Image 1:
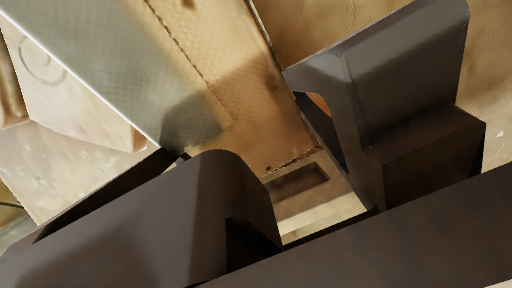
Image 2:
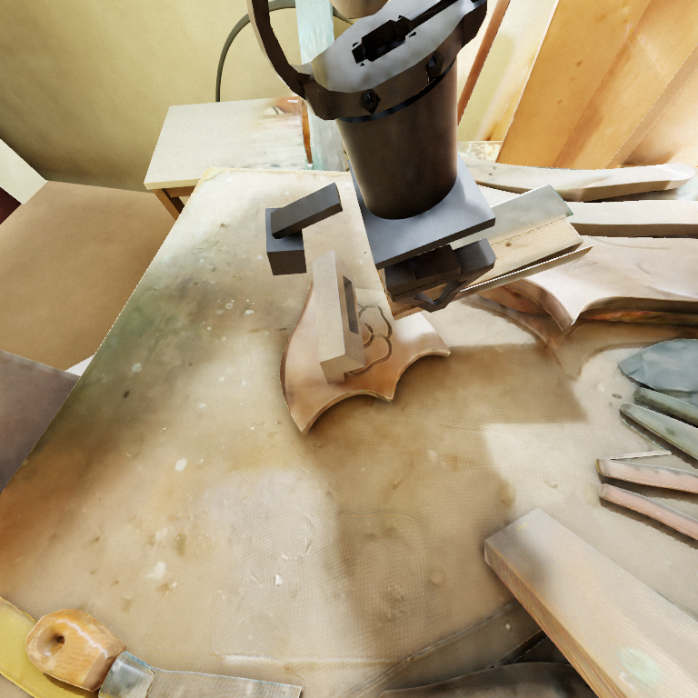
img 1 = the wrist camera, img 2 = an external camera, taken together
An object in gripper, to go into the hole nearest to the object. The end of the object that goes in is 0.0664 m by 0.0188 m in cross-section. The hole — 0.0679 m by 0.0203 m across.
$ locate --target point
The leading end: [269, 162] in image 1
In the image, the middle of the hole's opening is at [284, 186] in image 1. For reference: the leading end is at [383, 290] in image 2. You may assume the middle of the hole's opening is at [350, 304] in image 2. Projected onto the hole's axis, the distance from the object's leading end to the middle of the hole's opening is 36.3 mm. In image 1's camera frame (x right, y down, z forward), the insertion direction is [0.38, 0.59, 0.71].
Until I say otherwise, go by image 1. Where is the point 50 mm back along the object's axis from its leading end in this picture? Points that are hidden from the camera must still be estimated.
[223, 105]
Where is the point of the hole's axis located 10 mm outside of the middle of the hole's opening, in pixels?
[281, 180]
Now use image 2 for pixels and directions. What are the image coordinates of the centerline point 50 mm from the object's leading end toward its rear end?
[435, 270]
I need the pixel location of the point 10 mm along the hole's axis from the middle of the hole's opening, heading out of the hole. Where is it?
[359, 300]
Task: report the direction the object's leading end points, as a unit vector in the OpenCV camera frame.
[-0.92, 0.32, 0.21]
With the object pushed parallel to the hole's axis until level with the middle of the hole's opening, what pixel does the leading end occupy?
[350, 304]
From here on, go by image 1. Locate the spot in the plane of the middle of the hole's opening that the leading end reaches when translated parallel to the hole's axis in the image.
[284, 186]
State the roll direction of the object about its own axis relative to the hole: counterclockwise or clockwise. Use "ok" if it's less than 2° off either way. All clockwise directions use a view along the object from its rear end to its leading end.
ok
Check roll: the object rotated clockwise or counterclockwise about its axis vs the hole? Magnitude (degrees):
Counterclockwise, 1°
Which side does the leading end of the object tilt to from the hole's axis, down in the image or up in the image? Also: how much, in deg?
Down, 8°
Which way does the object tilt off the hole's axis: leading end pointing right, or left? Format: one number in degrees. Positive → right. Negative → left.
9
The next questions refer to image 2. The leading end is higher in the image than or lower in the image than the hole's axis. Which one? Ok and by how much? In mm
Higher, 0.2 mm
